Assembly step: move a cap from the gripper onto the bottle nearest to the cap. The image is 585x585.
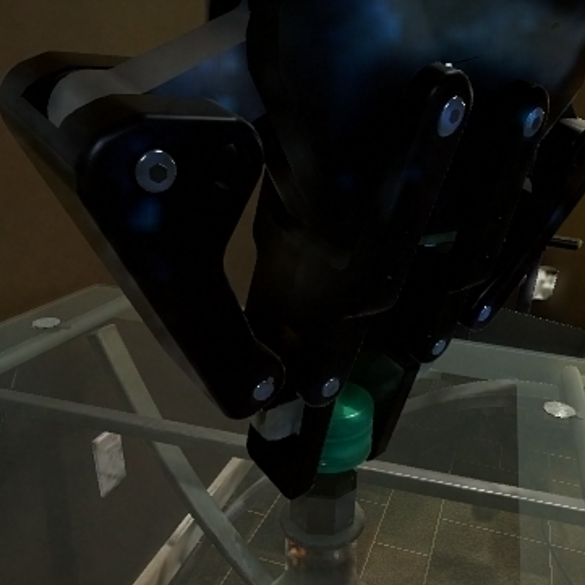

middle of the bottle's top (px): [324, 477]
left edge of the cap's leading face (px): [282, 445]
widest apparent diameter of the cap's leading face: 89 px
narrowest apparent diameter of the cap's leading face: 50 px
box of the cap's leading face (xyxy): [282, 424, 370, 474]
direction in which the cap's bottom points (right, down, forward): [-0.07, 0.88, 0.46]
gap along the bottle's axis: 10 mm
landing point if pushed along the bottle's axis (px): [325, 474]
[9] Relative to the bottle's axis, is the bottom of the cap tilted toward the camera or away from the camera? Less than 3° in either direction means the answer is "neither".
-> neither
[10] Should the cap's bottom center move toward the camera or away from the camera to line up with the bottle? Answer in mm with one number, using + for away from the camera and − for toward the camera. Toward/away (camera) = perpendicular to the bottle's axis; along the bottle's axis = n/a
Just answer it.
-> -2
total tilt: 0°
